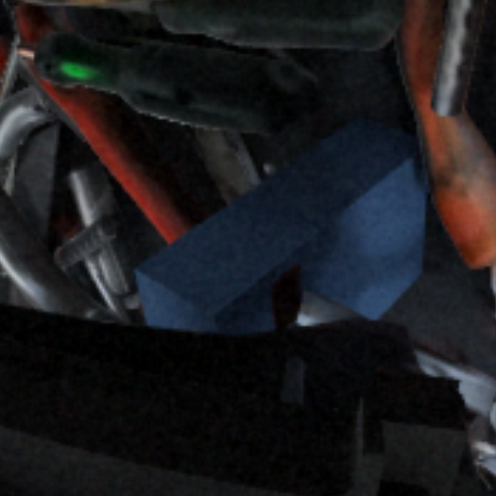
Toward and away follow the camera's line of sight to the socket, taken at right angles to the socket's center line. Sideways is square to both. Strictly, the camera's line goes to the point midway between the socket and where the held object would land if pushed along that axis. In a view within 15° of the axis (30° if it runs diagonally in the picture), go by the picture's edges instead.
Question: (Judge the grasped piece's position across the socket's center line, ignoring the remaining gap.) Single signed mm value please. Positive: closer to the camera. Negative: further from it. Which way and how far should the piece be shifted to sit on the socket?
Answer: 5
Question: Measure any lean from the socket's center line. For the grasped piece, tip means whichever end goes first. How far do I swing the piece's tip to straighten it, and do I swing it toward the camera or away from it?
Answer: 5°, away from the camera
